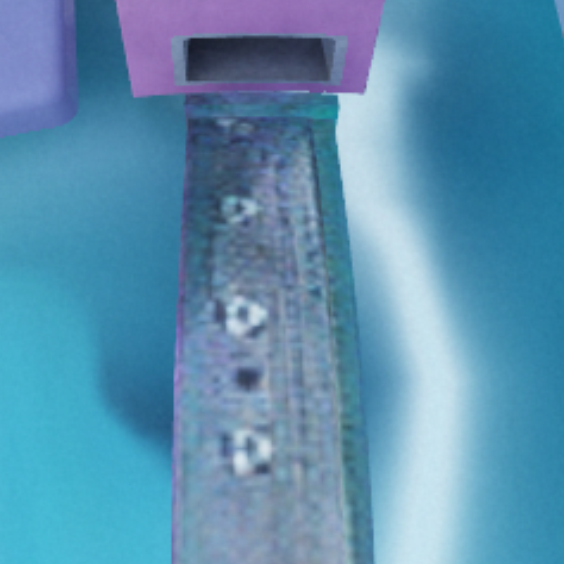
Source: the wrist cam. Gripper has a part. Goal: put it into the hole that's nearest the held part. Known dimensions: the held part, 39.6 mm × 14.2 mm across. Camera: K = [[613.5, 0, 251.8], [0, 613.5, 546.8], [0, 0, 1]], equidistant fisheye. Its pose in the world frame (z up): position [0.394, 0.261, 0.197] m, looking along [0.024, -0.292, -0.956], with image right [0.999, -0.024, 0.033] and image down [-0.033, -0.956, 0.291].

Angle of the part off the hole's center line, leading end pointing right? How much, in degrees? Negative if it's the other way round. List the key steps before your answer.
Leading end at (261,108)
50 mm back along its center line: (266,247)
If it were straight, that would be at (271,247)
The difference has a component of 4.7 px left
At about 4.46 px/mm, that's 4.7 / 4.46 = 1.1 mm
Its tail end leans asin(1.1 / 50) = 1° that way, so its leading end points right
=> 1
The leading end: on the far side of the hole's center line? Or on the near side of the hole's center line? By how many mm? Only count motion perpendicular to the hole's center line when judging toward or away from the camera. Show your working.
Leading end at (261,108), hole at (259,58)
Gap along the axis ≈ 21.1 mm
Pushed straight in, it lands at (258,66)
Its miss has a component of 7.3 px to the far side
Scale that way ≈ 2.57 px/mm
Offset = 7.3 / 2.57 = 2.8 mm
=> far side, 2.8 mm
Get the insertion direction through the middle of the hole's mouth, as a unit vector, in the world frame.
[0.00, 0.90, -0.44]
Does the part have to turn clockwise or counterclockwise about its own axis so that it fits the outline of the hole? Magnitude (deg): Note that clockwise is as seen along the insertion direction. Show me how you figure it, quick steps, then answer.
Across its leading end, its midline runs from (186,110) to (335,111)
Matched to the hole, that would run from (186,110) to (335,111)
So it's rolled about 0°
=> 0°
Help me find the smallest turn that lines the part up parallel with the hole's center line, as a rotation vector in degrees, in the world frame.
[0, 1, 1]
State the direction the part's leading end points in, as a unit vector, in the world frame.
[0.02, 0.90, -0.44]
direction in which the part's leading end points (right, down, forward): [-0.01, -0.99, 0.16]
